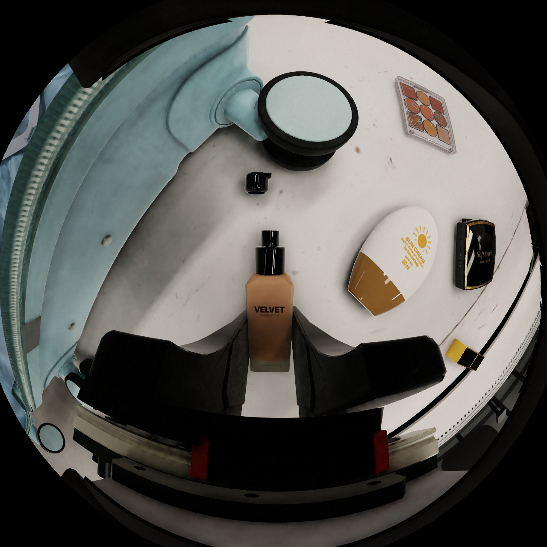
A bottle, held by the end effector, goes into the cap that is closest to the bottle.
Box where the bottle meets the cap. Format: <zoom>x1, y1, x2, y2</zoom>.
<zoom>200, 180, 340, 320</zoom>
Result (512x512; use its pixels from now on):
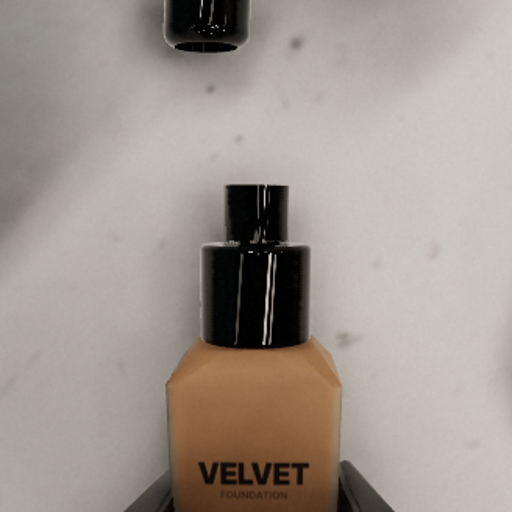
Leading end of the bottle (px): [256, 185]
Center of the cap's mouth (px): [205, 47]
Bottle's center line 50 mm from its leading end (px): [256, 464]
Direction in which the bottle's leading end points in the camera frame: [0.00, -0.98, -0.19]
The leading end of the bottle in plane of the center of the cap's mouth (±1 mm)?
No
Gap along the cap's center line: 24.2 mm
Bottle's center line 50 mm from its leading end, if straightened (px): [250, 461]
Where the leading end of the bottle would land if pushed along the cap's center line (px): [260, 46]
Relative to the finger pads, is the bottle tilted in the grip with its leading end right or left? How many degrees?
Left, 1°
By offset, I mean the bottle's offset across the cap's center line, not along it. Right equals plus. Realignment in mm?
-9.3 mm
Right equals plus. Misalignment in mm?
9.3 mm
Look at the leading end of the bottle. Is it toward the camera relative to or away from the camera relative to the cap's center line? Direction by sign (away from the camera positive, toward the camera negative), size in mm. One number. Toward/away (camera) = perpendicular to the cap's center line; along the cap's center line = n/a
-2.1
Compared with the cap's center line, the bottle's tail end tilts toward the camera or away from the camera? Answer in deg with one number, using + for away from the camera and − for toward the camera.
-2
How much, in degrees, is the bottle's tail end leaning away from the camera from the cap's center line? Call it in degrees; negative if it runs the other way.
-2
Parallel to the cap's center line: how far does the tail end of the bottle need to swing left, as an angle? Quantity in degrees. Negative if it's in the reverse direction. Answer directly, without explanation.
1
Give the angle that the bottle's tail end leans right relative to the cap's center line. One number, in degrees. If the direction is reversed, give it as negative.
1
